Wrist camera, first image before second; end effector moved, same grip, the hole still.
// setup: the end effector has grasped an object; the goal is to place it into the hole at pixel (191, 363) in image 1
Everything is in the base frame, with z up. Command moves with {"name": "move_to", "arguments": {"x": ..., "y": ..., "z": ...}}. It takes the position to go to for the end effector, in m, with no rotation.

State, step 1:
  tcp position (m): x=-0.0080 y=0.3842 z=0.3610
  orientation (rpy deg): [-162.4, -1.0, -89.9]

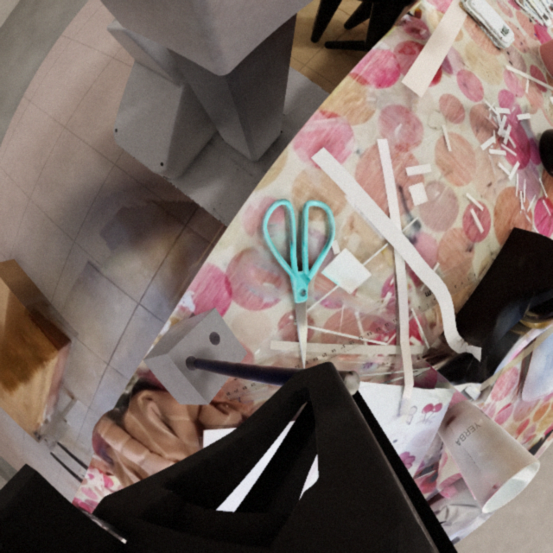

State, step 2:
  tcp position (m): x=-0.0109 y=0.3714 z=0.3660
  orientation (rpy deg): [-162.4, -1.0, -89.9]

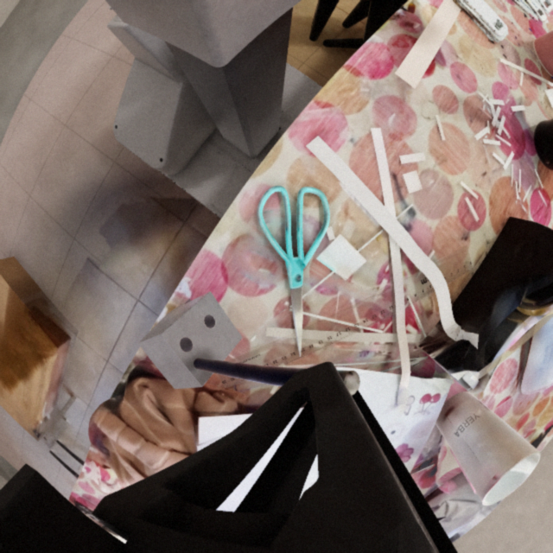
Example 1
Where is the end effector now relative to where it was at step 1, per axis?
x=-0.0029 y=-0.0128 z=0.0050
